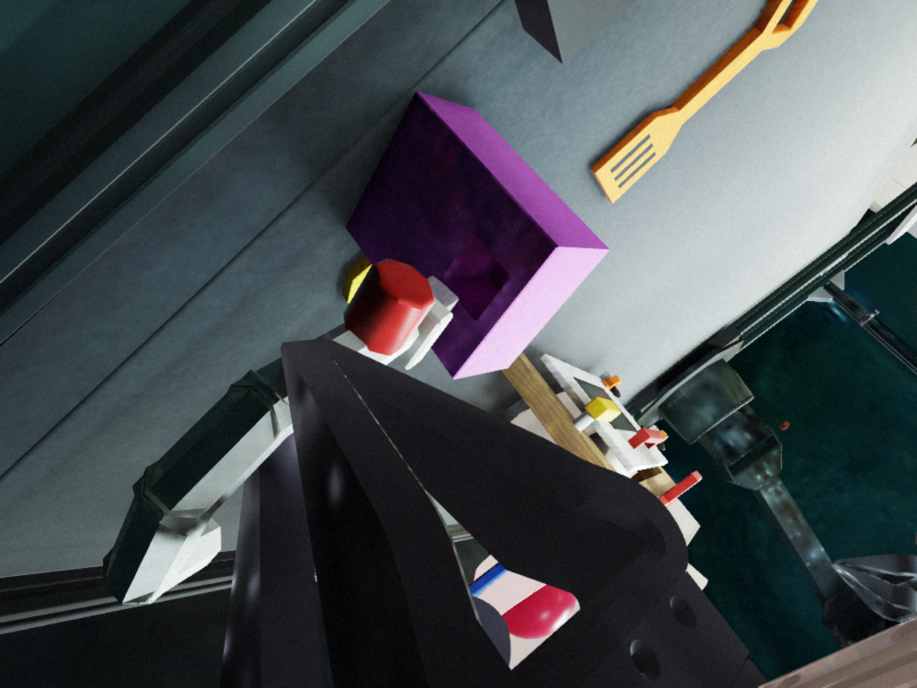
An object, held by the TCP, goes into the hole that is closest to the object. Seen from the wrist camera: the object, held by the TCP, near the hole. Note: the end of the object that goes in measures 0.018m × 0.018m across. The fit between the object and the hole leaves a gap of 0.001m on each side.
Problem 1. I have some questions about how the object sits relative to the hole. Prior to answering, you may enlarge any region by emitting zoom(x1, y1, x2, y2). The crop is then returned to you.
zoom(230, 110, 580, 460)
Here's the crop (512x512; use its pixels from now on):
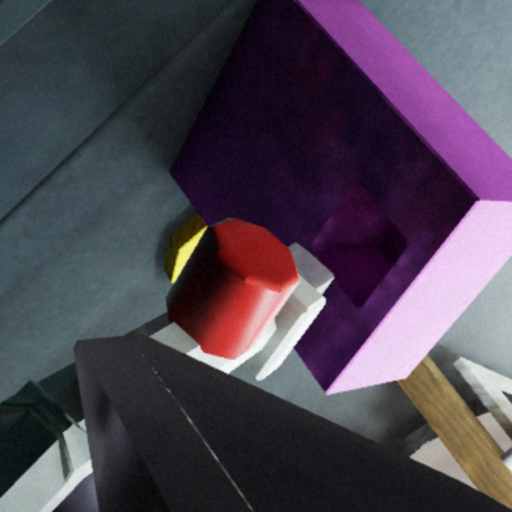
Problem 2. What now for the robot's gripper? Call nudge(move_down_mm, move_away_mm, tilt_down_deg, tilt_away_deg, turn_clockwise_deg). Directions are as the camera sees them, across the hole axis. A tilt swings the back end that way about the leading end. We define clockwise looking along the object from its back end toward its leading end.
nudge(-5.0, 5.3, -14, 16, 0)
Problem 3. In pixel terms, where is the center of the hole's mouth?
[357, 245]
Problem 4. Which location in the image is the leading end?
[311, 271]
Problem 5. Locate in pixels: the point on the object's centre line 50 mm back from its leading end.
[157, 369]
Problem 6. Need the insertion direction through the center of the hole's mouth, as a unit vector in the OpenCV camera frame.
[0.67, -0.10, 0.74]
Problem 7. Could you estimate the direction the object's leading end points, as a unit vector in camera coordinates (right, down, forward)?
[0.42, -0.35, 0.84]
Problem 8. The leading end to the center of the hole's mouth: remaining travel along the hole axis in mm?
20.3 mm
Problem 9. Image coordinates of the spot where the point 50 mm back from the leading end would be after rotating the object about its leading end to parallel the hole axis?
[81, 283]
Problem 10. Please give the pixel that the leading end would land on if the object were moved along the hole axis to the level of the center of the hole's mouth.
[376, 268]
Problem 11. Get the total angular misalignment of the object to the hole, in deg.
21°
